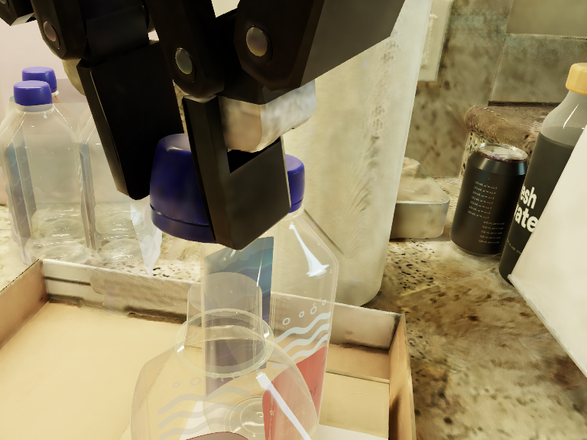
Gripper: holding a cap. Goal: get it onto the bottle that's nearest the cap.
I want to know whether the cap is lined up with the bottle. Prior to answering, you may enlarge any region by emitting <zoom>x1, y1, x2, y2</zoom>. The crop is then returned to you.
<zoom>100, 170, 320, 390</zoom>
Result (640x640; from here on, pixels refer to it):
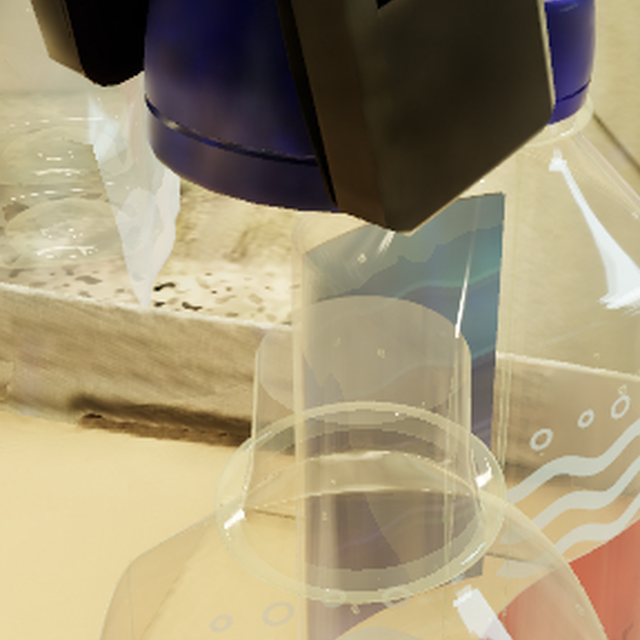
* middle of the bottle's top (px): (364, 356)
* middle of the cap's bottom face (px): (310, 152)
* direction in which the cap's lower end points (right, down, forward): [-0.15, 0.93, 0.32]
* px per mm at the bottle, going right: 9.6
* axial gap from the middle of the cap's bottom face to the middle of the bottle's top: 27 mm
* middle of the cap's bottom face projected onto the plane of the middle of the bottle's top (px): (312, 387)

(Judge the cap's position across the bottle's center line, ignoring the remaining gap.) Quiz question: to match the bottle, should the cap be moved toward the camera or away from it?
Away from it

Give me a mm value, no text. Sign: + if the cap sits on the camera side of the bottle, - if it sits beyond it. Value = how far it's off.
5

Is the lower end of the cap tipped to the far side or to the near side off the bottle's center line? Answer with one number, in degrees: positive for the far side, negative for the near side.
-8

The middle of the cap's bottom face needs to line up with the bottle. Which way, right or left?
right

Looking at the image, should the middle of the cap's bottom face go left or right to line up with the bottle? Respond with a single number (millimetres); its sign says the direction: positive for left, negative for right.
-5
